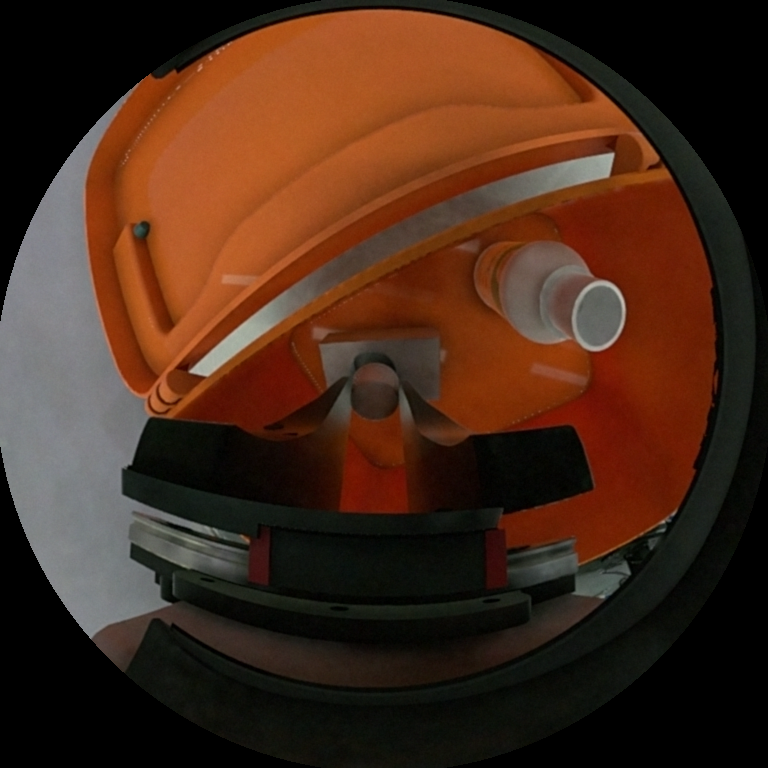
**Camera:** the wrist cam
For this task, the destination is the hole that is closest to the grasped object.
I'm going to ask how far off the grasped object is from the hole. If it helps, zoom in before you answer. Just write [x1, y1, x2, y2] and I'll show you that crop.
[330, 330, 440, 440]
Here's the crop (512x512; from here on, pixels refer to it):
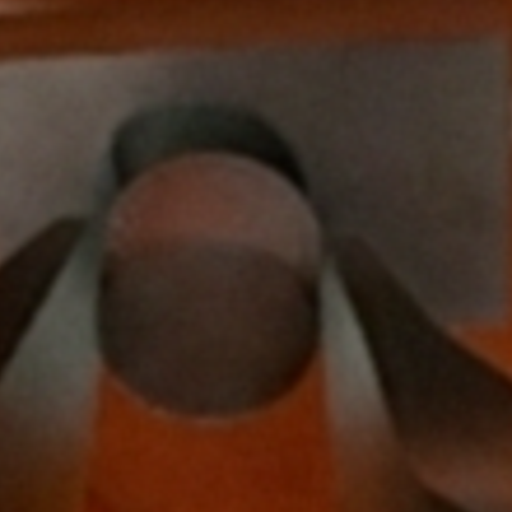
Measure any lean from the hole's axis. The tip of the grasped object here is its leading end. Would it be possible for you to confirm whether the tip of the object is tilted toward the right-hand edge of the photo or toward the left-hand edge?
It is tilted toward the left-hand edge.
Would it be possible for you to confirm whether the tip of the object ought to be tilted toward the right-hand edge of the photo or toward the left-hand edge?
It ought to be tilted toward the right-hand edge.
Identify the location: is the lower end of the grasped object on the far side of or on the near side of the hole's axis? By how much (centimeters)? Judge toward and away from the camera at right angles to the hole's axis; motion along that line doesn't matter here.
Far side, 0.4 cm
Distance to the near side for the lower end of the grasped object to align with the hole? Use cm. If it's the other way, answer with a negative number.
0.4
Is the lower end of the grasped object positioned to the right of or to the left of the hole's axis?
Right
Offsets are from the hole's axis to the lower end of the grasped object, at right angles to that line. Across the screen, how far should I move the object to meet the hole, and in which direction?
4 mm to the left
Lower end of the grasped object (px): [212, 250]
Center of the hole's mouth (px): [199, 198]
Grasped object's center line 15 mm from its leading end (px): [207, 311]
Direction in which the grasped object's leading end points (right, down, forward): [0.01, -0.49, 0.87]
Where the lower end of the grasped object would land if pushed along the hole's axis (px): [217, 232]
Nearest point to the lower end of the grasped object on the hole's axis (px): [193, 215]
